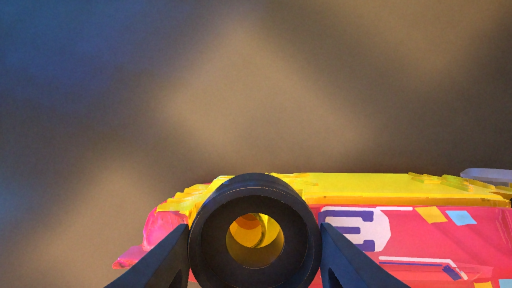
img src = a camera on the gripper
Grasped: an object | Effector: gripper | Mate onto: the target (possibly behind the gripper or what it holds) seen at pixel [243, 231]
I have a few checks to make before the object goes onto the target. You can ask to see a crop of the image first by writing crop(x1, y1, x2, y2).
crop(180, 108, 360, 288)
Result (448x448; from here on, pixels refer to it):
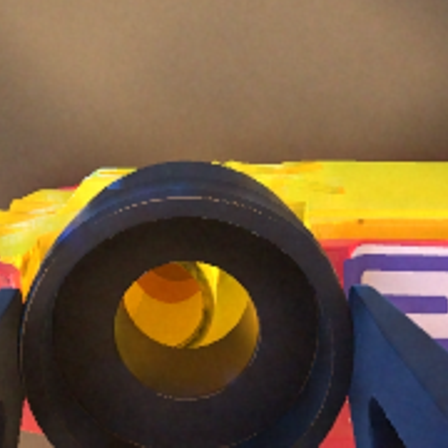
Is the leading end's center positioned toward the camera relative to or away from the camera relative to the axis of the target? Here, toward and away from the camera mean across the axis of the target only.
toward
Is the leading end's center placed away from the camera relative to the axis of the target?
no
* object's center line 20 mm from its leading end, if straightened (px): (176, 330)
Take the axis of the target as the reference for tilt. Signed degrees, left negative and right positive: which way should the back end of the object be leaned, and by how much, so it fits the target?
-5°
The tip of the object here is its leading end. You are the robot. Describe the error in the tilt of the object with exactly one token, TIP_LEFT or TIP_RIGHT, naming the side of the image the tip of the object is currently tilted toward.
TIP_LEFT
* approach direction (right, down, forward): [0.06, -0.03, 1.00]
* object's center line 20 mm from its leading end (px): (186, 346)
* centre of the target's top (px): (157, 306)
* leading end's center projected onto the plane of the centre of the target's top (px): (187, 280)
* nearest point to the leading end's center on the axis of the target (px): (154, 314)
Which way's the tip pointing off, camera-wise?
Toward the camera.
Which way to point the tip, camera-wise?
Away from the camera.
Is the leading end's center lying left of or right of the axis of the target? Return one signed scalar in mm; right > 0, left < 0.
4
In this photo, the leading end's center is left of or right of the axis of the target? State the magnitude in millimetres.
right, 4 mm
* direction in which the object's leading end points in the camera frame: [-0.01, -0.15, 0.99]
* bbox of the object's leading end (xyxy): [54, 159, 317, 409]
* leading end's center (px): (186, 287)
